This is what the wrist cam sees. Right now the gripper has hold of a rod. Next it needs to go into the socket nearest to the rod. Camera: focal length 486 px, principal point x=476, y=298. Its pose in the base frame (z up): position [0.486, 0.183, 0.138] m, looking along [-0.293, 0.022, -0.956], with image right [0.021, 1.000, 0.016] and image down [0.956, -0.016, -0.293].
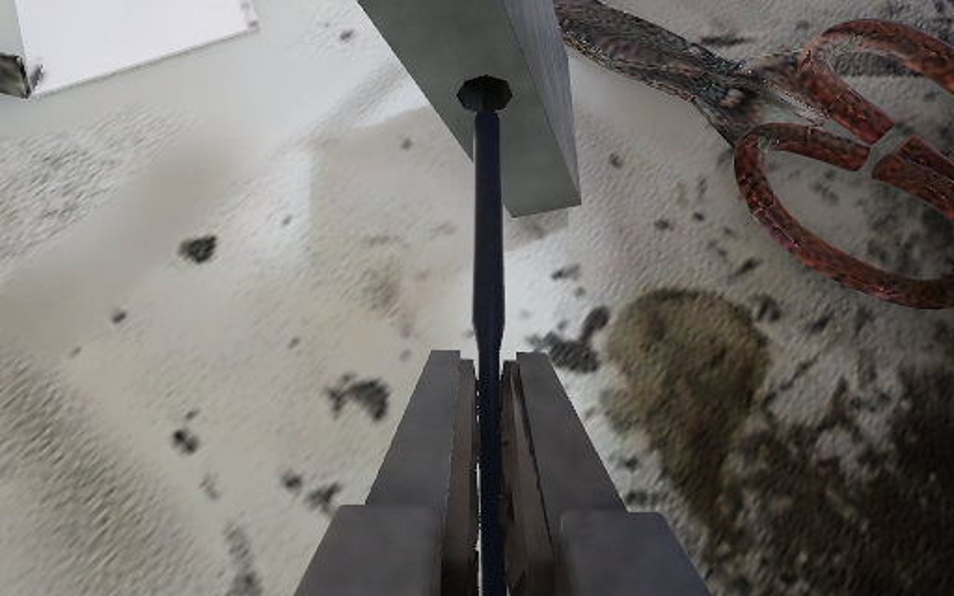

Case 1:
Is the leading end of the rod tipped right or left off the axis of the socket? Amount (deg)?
1 degree right
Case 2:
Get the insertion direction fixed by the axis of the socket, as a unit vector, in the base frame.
[-1.00, 0.00, 0.00]
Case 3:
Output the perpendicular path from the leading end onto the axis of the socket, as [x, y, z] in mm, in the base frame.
[0.0, -0.3, 0.5]
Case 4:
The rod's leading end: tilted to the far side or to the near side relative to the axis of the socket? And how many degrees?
14 degrees to the far side
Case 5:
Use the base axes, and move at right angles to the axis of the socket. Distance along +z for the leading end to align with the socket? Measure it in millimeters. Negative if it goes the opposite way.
0.5
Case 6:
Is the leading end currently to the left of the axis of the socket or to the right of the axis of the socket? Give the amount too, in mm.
0.3 mm right
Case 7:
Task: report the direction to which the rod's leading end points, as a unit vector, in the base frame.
[-0.97, 0.03, -0.25]
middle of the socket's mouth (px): x=484, y=95
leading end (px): x=487, y=120
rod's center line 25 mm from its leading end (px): x=488, y=215
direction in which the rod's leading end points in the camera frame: [0.00, -0.85, 0.52]
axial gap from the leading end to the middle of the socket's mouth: 5.5 mm
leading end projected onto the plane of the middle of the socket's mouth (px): x=486, y=97
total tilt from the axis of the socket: 14 degrees
